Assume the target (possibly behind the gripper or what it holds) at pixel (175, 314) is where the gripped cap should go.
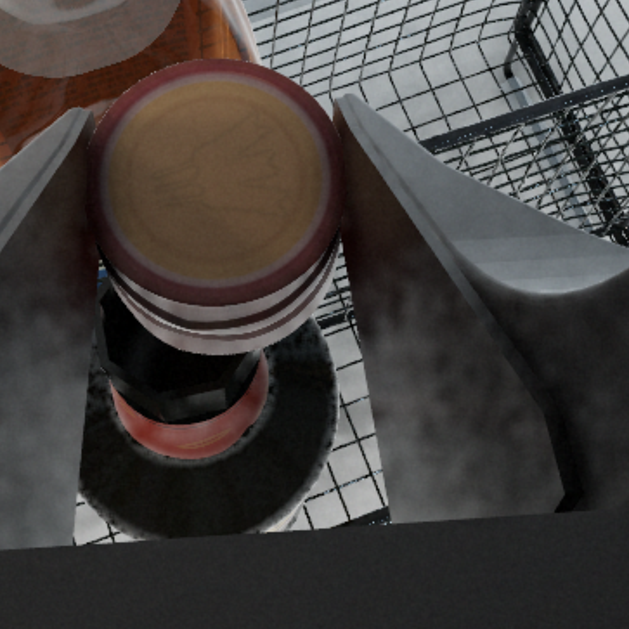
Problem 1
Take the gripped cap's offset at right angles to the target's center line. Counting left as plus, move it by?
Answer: 7.8 mm
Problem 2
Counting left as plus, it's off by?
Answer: -7.8 mm
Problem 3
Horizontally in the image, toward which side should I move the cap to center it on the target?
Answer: The left.
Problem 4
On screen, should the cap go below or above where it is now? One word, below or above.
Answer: below
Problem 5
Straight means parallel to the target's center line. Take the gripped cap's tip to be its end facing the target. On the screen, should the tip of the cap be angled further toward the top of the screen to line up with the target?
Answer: Yes
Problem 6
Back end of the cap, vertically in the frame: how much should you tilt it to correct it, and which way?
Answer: 2°, down
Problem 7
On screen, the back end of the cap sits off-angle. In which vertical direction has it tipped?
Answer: Up
